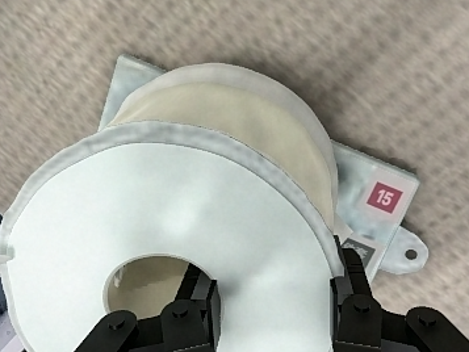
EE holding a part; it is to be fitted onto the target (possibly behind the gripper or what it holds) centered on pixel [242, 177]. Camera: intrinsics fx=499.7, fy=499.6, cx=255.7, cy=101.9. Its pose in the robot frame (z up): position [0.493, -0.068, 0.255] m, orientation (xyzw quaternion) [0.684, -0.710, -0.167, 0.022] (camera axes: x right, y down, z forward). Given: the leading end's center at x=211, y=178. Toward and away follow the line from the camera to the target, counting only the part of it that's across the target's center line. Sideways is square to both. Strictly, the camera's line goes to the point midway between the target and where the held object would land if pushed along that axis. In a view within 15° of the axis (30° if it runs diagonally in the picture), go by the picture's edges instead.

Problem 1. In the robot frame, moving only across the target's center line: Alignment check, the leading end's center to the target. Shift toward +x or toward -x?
-x
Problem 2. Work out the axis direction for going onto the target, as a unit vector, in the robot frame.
[0.00, 0.00, -1.00]
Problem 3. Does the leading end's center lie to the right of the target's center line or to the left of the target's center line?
left
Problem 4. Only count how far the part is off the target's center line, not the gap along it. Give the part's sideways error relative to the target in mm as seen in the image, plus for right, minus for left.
-14.0 mm
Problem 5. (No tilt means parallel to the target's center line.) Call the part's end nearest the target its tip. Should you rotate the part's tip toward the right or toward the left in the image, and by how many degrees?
Toward the right, 4.1°
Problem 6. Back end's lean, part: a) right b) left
a
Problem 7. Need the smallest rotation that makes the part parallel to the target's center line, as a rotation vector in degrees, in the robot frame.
[-4, 2, 0]
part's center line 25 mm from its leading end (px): x=201, y=200
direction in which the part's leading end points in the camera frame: [0.13, -0.29, 0.95]
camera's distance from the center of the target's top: 27.8 cm
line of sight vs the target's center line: 27.4°
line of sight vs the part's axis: 28.7°
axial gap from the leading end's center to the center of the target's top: 7.5 mm
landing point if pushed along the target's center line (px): x=215, y=173
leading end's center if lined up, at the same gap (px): x=239, y=182
